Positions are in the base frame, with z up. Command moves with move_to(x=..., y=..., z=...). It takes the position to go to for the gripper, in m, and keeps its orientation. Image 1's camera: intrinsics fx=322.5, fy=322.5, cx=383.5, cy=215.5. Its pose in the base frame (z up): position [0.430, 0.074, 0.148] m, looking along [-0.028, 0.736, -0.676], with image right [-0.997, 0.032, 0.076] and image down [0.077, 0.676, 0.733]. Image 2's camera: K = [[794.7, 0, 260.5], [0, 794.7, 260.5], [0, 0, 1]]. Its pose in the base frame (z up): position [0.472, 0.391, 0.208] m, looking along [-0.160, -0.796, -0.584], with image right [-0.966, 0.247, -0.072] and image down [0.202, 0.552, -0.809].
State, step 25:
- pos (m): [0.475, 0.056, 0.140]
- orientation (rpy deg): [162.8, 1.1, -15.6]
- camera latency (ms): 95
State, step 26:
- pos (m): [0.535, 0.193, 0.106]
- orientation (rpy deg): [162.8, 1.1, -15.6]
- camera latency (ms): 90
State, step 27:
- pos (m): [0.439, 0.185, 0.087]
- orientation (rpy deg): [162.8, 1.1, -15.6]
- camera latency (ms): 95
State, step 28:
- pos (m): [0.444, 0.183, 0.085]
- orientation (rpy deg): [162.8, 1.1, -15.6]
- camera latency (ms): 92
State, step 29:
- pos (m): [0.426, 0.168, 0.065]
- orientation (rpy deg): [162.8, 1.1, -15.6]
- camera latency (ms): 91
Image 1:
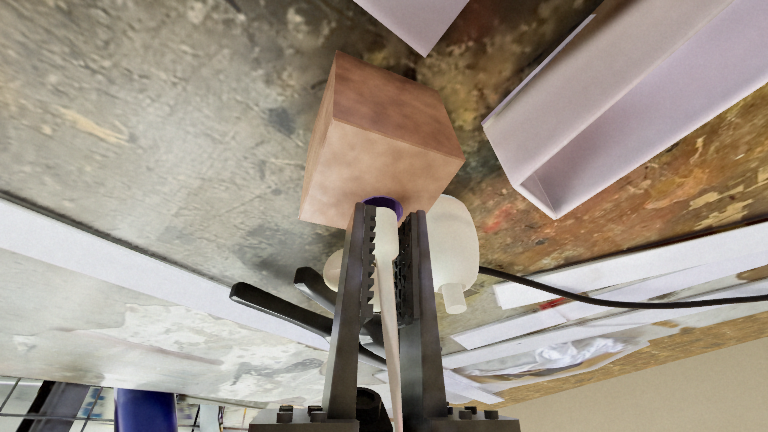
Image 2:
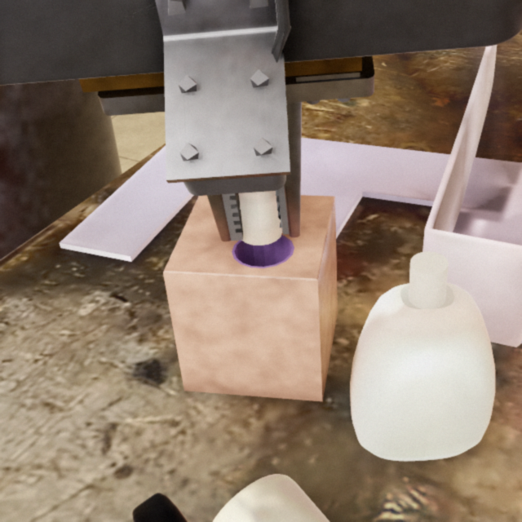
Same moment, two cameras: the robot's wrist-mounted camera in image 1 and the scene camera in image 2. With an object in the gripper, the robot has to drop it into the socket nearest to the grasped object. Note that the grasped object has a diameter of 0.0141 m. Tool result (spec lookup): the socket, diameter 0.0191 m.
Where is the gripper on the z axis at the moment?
0.065 m

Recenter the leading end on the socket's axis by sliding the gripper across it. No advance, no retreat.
move_to(x=0.426, y=0.170, z=0.065)

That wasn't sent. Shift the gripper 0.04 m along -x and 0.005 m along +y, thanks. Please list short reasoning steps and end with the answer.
Now at [0.426, 0.168, 0.065]
Move by [-0.040, 0.005, 0.000]
x: 0.426 - 0.040 = 0.386
y: 0.168 + 0.005 = 0.173
z: 0.065 + 0.000 = 0.065
So: move_to(x=0.386, y=0.173, z=0.065)
